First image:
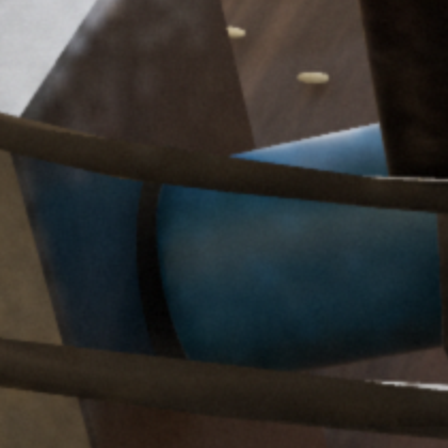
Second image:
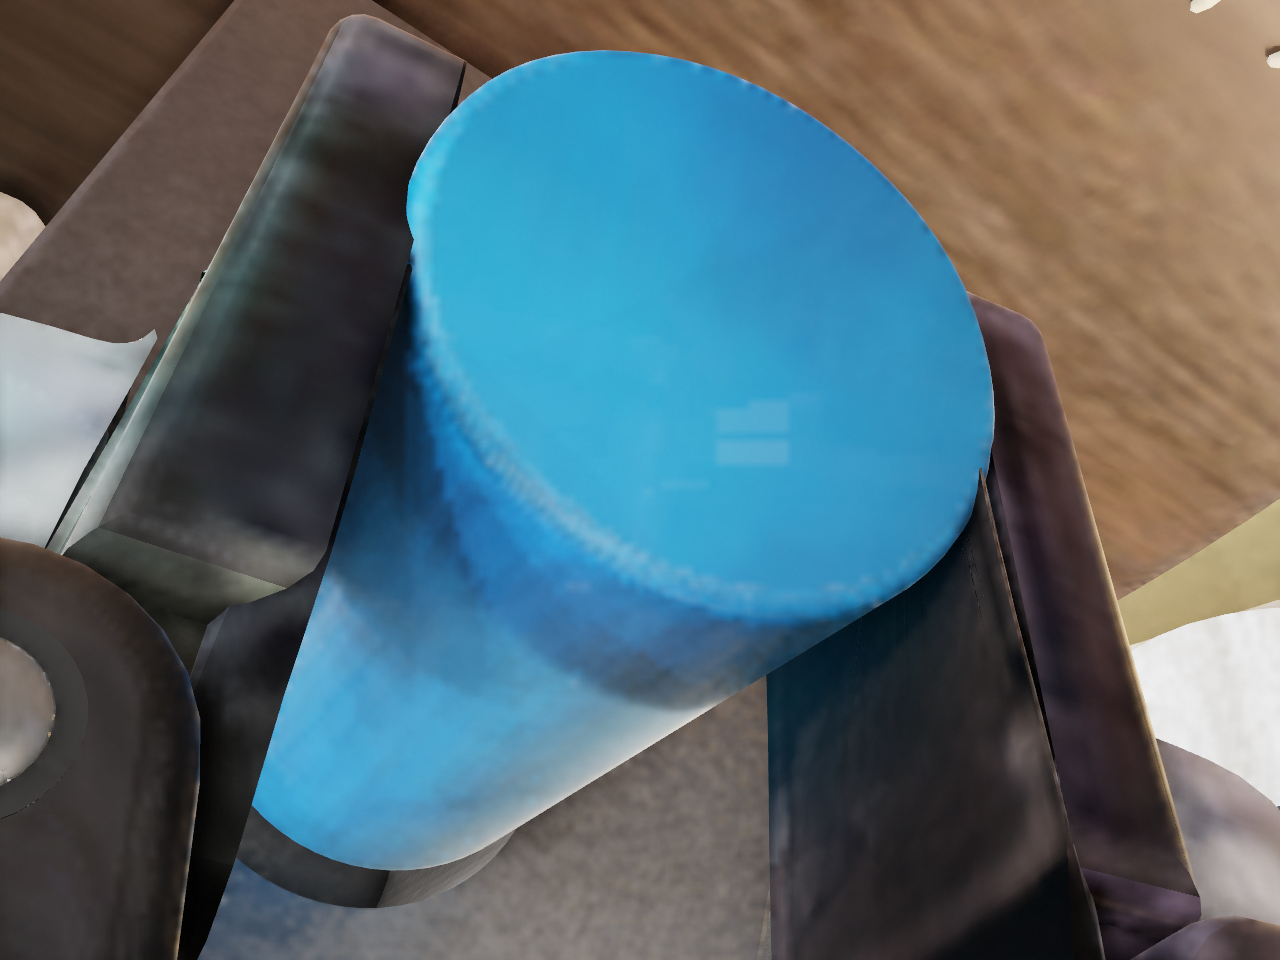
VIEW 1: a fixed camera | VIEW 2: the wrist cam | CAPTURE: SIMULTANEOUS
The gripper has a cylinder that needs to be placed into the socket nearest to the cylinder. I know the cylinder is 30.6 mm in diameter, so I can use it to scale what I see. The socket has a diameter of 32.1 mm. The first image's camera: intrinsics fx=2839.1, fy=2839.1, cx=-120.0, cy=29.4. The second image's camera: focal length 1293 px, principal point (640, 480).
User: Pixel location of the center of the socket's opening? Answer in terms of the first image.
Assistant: (177, 263)

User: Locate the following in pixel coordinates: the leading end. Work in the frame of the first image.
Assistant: (195, 278)

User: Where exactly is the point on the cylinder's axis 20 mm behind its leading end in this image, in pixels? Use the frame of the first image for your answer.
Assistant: (335, 250)

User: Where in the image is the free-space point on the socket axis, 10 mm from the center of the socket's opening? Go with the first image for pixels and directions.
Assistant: (247, 259)

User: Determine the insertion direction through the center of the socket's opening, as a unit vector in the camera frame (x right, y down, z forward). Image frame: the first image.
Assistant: [-0.90, 0.09, 0.42]

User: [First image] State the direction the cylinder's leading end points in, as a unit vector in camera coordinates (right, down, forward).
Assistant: [-0.89, 0.22, 0.39]

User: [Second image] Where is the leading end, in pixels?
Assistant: (395, 684)

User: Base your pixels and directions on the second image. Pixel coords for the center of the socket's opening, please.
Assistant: (368, 710)

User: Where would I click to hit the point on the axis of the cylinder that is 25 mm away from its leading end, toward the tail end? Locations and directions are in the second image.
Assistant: (494, 574)

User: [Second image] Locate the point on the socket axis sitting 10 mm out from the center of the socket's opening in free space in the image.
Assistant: (414, 666)

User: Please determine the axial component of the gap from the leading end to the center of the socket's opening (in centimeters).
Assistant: 0.2

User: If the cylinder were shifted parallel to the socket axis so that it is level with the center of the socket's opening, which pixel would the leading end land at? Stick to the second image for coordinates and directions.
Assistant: (385, 694)

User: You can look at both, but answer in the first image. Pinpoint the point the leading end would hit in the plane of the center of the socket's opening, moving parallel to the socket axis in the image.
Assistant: (178, 279)

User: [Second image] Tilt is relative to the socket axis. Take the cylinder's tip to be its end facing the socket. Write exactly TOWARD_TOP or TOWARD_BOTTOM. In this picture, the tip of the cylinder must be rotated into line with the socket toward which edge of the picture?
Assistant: TOWARD_BOTTOM

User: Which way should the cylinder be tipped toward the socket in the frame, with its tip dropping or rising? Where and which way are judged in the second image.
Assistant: dropping

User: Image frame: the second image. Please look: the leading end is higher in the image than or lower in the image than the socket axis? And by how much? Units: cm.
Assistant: 0.2 cm higher

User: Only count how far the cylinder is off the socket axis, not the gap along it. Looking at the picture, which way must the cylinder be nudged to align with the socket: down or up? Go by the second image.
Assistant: Down

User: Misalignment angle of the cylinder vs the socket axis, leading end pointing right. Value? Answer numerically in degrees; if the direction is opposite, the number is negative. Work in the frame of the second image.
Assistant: +6

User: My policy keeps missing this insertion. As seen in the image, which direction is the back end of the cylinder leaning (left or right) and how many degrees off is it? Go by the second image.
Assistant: Left, 6 degrees

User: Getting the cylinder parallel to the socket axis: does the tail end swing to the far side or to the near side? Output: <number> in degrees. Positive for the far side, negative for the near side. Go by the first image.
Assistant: -1

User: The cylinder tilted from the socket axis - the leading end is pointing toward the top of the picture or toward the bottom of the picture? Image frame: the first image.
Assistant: Down
